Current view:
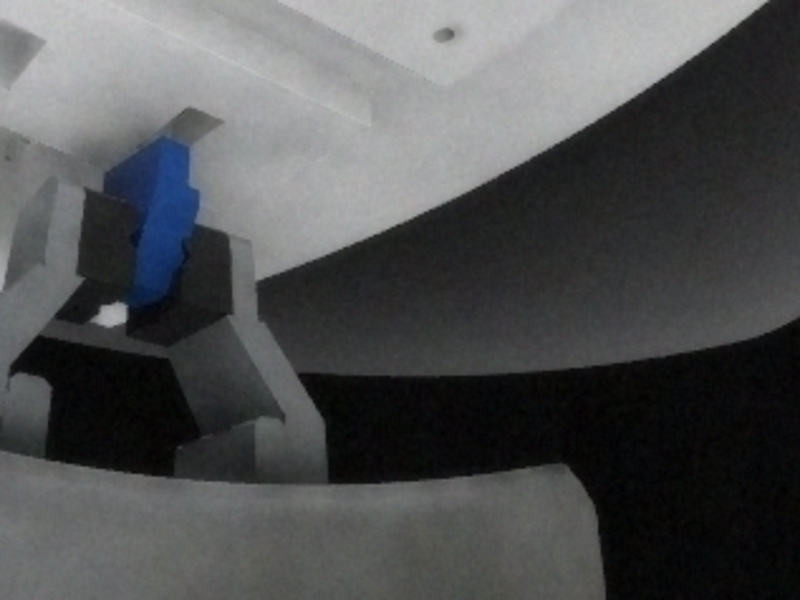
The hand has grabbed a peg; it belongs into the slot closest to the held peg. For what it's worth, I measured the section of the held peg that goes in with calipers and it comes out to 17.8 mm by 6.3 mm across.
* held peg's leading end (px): (146, 161)
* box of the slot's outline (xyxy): [134, 106, 225, 161]
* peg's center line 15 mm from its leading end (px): (138, 235)
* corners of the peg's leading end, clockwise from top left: (104, 173), (162, 135), (190, 148), (131, 184)
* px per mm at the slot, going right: 5.3

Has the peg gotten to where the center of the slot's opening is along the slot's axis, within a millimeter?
no
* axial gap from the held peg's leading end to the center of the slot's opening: 7.5 mm
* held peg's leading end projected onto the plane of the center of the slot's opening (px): (152, 127)

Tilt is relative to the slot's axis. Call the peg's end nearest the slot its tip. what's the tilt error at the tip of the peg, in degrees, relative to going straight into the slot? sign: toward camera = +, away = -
-4°

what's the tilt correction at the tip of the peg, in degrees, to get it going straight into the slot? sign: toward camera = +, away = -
+4°

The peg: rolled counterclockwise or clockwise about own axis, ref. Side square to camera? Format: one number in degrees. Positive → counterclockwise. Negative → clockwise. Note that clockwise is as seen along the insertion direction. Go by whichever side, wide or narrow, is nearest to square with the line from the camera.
-34

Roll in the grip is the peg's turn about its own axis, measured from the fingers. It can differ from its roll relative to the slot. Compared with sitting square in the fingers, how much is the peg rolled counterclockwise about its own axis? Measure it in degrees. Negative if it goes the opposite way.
-7

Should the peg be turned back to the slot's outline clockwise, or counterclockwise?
counterclockwise

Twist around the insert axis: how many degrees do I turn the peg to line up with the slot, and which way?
7°, counterclockwise

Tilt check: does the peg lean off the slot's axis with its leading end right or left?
left

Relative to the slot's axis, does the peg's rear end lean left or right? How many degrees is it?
5° right

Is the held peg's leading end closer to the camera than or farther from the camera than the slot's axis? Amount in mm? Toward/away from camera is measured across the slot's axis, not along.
1.9 mm closer

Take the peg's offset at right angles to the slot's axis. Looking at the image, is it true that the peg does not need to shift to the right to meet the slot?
No

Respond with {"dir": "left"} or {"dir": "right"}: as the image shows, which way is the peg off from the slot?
{"dir": "left"}
